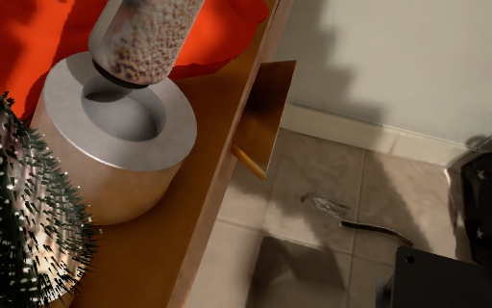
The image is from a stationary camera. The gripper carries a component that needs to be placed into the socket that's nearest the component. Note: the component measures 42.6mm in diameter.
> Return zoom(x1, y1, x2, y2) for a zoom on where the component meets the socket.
zoom(0, 0, 250, 250)
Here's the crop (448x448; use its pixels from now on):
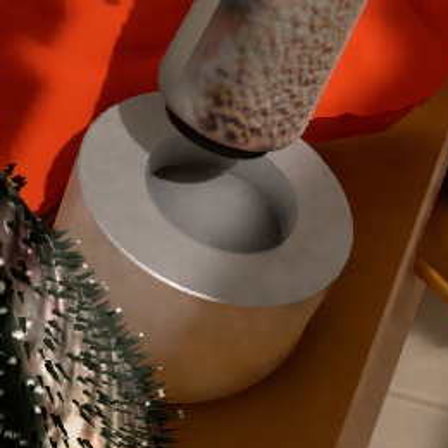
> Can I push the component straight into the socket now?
Not yet. Tilt the component's rear end 7° toward the viewer, pivoting on its leading end. Shift the component 9.4 mm to the right. Then push it straight in.
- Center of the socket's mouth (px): [224, 190]
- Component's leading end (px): [219, 123]
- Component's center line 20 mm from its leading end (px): [247, 68]
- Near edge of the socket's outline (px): [200, 243]
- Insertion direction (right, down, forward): [-0.46, 0.60, 0.65]
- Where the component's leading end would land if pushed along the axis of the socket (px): [193, 180]
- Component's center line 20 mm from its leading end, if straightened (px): [243, 71]
